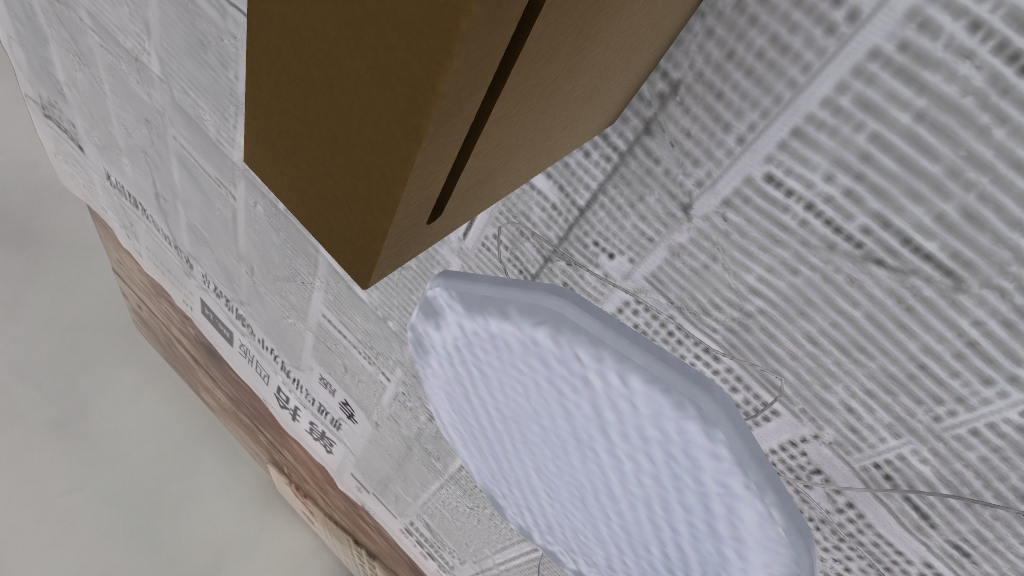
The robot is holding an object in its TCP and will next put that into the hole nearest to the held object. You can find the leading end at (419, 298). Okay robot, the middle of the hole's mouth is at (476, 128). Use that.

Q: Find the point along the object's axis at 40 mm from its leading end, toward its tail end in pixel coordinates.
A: (656, 556)

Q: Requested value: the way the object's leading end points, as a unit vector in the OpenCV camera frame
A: [-0.68, -0.72, 0.09]

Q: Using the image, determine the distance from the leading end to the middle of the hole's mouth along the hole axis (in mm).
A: 12 mm

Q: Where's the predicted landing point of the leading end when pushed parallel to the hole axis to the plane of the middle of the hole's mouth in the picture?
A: (354, 228)

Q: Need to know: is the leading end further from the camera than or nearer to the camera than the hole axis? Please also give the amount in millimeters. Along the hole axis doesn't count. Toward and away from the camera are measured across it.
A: nearer, 5 mm

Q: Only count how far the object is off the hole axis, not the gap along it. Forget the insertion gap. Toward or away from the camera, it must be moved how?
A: Away from the camera

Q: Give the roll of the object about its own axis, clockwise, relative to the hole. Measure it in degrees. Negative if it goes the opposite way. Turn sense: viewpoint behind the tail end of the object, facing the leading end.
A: -1

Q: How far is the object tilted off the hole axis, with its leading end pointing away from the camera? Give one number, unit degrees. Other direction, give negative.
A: -1
